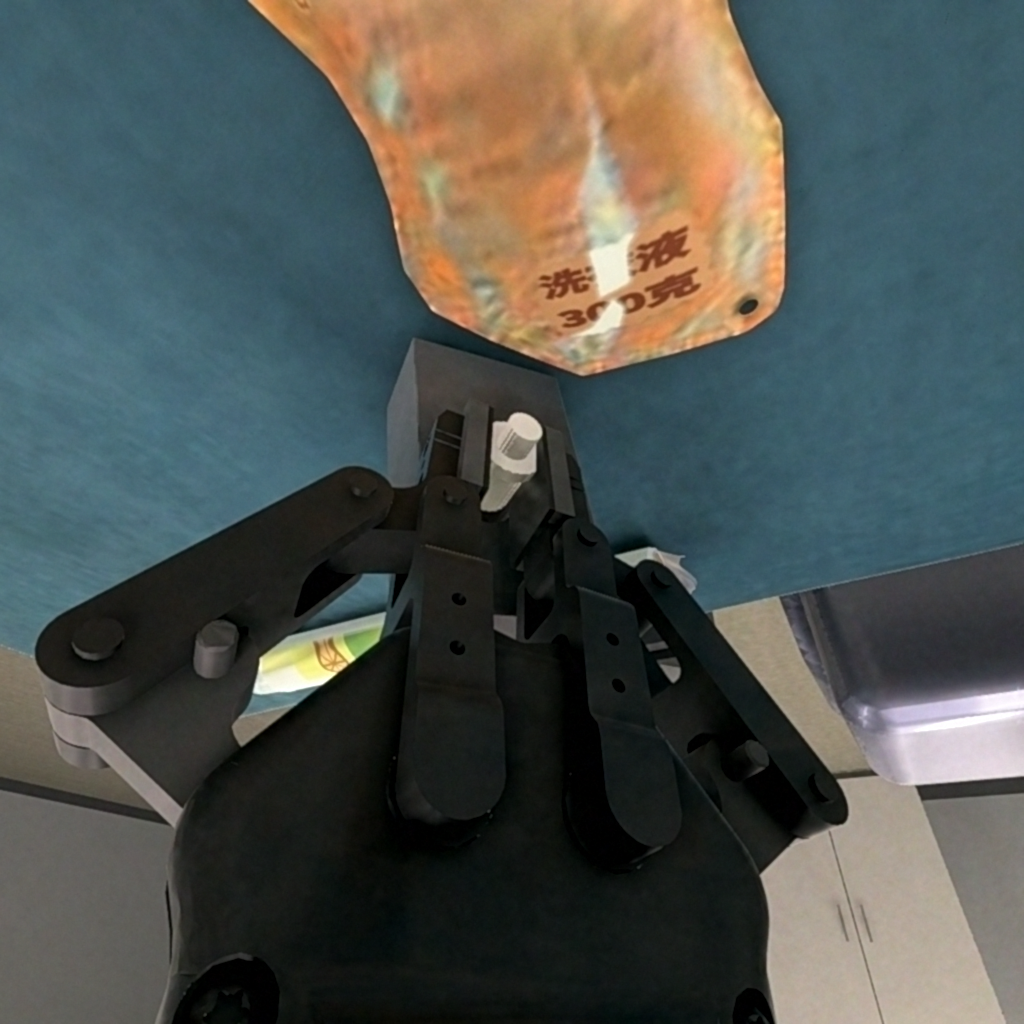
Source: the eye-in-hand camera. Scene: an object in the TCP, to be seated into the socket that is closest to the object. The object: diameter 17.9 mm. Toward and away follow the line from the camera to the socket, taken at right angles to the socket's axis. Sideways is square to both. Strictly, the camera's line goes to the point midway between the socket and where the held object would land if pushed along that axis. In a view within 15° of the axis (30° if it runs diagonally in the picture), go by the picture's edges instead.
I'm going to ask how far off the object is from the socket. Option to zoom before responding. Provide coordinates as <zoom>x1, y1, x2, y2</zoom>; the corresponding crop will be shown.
<zoom>410, 400, 560, 550</zoom>
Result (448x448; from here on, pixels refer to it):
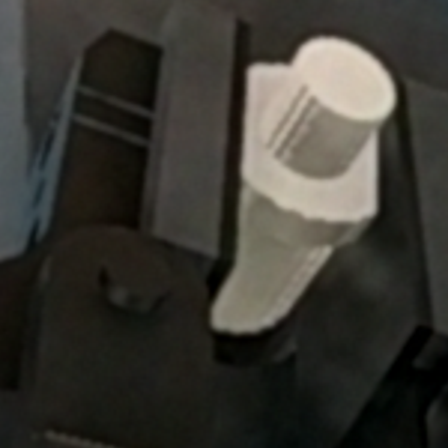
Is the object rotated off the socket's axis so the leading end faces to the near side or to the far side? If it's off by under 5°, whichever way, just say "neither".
neither
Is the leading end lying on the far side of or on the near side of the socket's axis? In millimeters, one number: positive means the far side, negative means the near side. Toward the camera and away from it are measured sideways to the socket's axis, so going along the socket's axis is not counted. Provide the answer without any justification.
-1.6
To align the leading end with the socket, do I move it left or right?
right
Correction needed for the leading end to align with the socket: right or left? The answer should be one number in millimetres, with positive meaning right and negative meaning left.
1.0
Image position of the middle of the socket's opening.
[222, 287]
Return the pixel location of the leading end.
[219, 272]
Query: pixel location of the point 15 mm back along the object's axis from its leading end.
[283, 174]
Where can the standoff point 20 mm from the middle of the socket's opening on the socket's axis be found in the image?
[307, 157]
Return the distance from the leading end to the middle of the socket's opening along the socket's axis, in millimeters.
3.2
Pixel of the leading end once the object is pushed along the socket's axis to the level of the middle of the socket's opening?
[206, 291]
